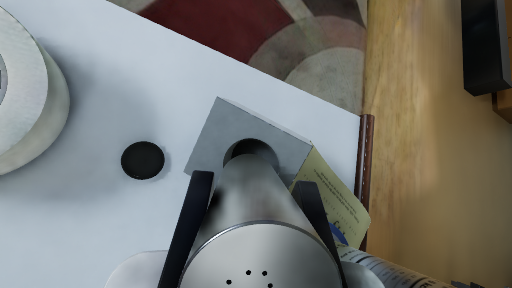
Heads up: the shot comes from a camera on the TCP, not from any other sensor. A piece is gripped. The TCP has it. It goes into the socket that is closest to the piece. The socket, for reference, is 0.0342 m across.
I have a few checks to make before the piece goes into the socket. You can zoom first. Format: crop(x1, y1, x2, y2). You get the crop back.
crop(80, 48, 320, 288)
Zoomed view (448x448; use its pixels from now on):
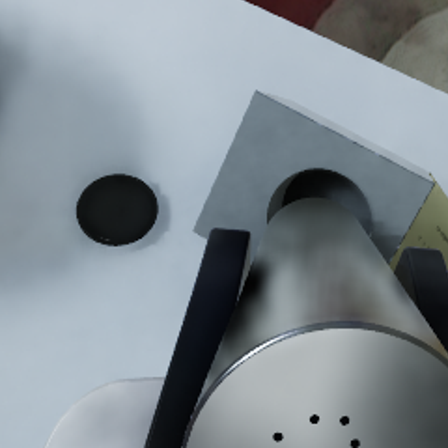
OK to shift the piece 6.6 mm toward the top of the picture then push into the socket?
Not yet. Swing the piece's tail end 14.1° to the left, pivoting on its leading end. Then make that move, and guide it straight in.
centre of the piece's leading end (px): (314, 249)
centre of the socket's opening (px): (318, 222)
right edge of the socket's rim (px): (372, 224)
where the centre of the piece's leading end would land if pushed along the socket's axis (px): (319, 242)
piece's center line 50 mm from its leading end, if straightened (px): (252, 336)
